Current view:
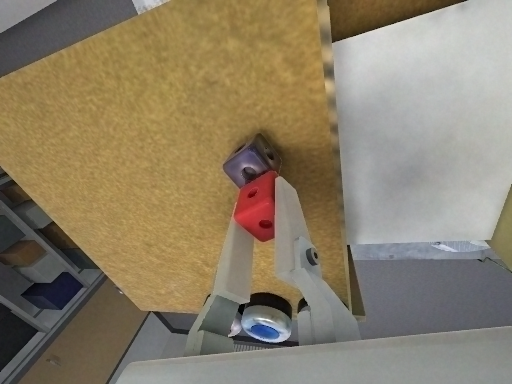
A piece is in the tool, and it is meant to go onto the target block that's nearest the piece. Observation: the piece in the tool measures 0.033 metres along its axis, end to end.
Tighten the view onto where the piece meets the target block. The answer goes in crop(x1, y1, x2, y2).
crop(210, 100, 370, 260)
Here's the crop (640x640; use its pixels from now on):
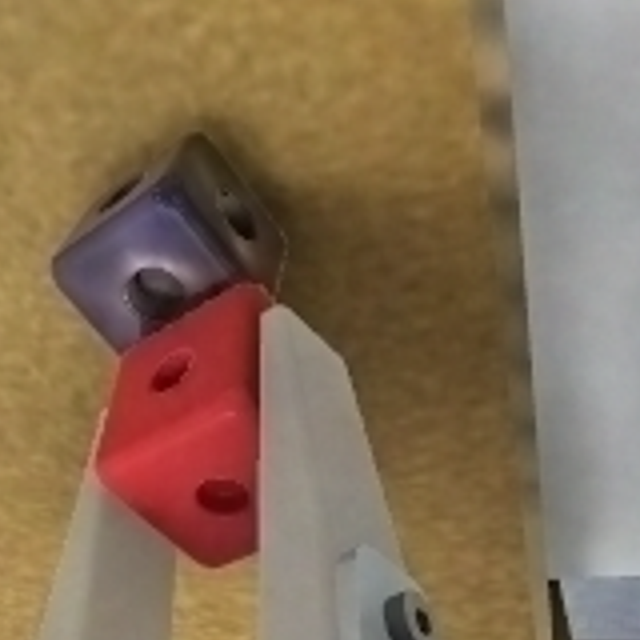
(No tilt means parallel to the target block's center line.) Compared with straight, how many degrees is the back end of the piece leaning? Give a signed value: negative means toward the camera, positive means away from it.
+5°
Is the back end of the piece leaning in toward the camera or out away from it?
away
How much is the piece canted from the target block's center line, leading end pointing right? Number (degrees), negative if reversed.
-7
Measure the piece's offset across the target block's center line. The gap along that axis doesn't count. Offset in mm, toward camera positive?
-6 mm
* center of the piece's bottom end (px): (236, 367)
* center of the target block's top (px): (154, 296)
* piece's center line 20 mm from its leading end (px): (228, 441)
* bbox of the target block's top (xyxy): [40, 185, 271, 391]
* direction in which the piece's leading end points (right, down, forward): [0.11, -0.66, 0.75]
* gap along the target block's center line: 5 mm
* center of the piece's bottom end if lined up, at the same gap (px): (148, 308)
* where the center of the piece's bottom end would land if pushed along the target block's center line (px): (239, 354)
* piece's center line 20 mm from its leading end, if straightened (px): (218, 430)
